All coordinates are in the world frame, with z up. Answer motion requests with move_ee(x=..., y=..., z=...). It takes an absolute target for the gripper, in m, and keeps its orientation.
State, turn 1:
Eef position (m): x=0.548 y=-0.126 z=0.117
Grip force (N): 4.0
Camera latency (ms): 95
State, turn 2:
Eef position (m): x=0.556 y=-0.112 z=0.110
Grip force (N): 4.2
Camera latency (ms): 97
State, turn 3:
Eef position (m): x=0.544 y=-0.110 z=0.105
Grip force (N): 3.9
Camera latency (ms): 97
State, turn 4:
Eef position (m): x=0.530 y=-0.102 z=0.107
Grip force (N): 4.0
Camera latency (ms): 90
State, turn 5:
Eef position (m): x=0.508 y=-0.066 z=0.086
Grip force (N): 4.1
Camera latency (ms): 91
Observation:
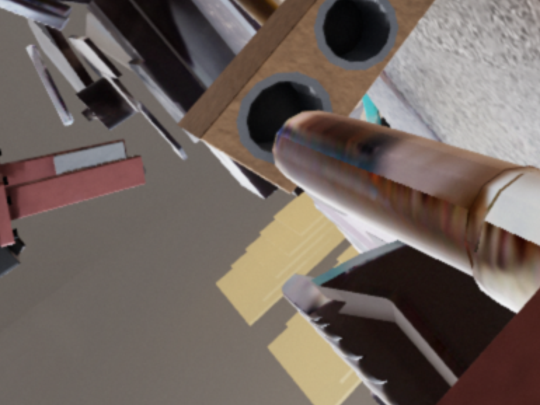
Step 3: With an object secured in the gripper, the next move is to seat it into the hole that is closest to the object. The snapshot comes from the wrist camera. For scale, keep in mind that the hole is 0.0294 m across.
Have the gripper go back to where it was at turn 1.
move_ee(x=0.548, y=-0.126, z=0.117)
